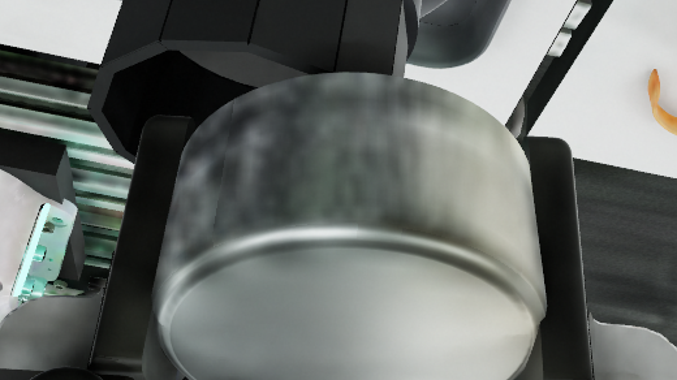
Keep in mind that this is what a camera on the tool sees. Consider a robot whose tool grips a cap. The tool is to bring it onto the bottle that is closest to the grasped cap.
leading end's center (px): (355, 196)
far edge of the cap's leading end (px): (332, 289)
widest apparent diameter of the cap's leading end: 355 px
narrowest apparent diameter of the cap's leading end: 219 px
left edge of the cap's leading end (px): (176, 174)
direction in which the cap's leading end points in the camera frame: [0.00, -0.76, 0.64]
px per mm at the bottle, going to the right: 7.0
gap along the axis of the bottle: 6.0 mm
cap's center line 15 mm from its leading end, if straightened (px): (341, 293)
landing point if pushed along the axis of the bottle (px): (360, 160)

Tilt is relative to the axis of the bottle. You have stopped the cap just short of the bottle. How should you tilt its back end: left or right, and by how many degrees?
Left, 4°

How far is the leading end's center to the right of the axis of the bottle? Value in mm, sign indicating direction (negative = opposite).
17.5

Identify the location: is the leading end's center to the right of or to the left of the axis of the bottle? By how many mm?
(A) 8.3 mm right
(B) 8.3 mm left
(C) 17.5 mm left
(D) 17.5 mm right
D

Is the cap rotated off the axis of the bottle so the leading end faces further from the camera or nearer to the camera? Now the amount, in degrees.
9° further

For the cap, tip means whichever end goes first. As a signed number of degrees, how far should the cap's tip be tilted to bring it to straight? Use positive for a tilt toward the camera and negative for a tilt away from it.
+9°
